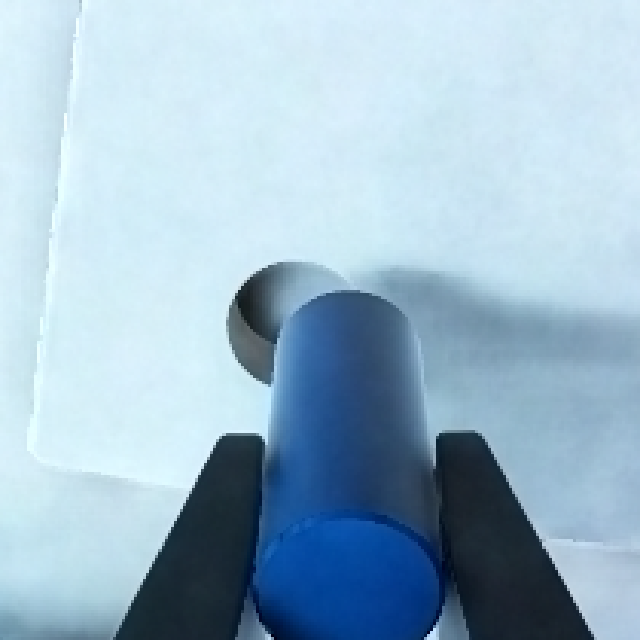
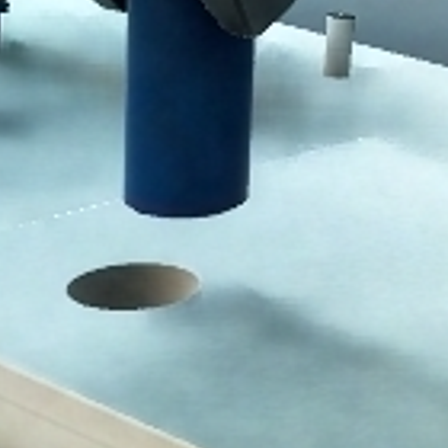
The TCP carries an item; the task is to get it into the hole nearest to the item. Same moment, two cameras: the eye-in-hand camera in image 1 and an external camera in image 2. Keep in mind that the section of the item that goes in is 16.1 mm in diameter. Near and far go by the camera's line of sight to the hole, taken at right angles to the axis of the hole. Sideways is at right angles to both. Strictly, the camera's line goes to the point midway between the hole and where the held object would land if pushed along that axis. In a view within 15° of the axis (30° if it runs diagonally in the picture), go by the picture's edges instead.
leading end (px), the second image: (187,199)
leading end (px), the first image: (348,354)
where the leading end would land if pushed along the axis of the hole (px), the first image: (347,311)
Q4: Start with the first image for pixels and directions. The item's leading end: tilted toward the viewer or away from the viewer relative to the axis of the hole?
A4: toward
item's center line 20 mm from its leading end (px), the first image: (349,436)
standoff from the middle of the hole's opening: 14 mm
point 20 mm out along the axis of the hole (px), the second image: (143,153)
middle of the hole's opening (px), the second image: (135,284)
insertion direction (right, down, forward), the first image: [0.01, -0.18, 0.98]
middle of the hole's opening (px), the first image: (297,327)
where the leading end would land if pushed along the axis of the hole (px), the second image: (181,289)
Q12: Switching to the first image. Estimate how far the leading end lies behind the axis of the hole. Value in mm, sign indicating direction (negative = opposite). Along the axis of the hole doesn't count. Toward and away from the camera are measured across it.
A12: -2
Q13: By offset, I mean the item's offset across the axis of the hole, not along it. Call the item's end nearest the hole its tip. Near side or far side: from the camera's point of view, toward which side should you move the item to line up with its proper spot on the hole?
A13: Far side
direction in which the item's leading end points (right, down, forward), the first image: [0.02, -0.22, 0.98]
